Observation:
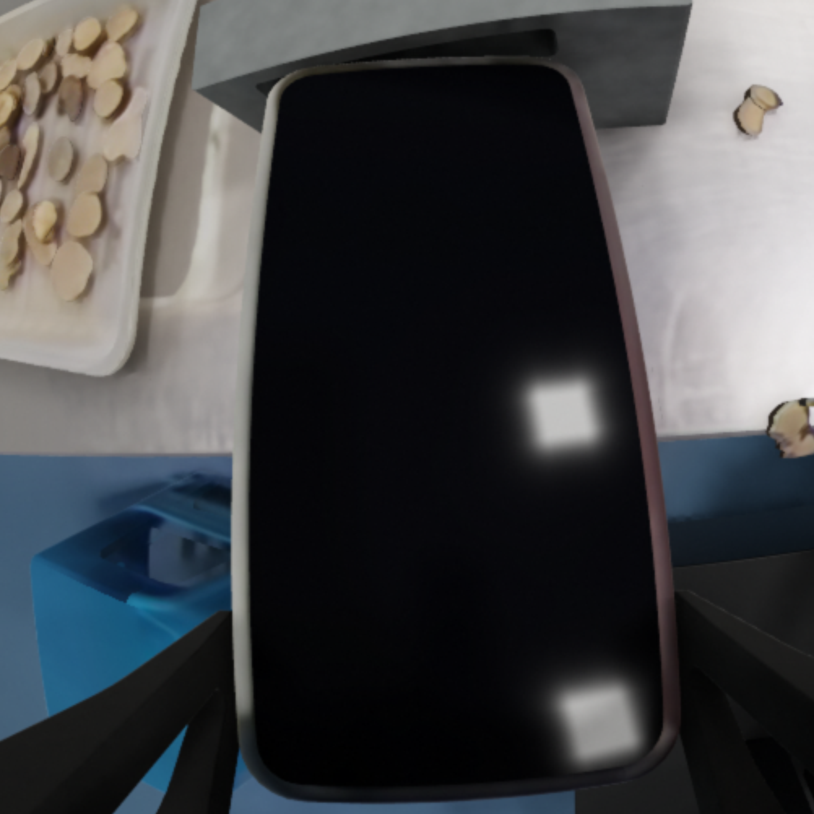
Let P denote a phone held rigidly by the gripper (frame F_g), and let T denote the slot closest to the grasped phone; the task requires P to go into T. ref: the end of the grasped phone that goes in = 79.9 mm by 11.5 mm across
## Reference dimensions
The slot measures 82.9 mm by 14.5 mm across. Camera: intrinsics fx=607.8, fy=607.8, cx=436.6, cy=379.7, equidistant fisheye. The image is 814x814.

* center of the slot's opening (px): (401, 64)
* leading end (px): (424, 70)
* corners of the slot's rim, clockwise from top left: (252, 85), (554, 27), (559, 55), (276, 104)
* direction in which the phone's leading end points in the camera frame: [-0.05, -0.95, 0.32]
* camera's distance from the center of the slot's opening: 16.9 cm
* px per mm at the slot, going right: 3.8
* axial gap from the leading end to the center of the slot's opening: 3 mm
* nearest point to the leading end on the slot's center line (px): (401, 74)
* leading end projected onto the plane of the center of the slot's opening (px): (423, 60)
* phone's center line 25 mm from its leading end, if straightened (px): (428, 155)
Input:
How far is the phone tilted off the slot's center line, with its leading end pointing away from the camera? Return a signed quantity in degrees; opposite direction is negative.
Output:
19
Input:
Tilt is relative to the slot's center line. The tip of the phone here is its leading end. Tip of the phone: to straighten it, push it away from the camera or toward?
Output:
Toward
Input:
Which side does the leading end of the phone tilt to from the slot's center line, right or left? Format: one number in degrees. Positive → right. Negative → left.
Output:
0
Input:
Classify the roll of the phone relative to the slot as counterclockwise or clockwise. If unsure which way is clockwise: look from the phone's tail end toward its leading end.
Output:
clockwise
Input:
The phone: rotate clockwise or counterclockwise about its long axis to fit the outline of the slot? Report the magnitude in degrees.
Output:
15 degrees counterclockwise
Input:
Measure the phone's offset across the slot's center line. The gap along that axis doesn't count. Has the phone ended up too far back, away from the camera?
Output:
No
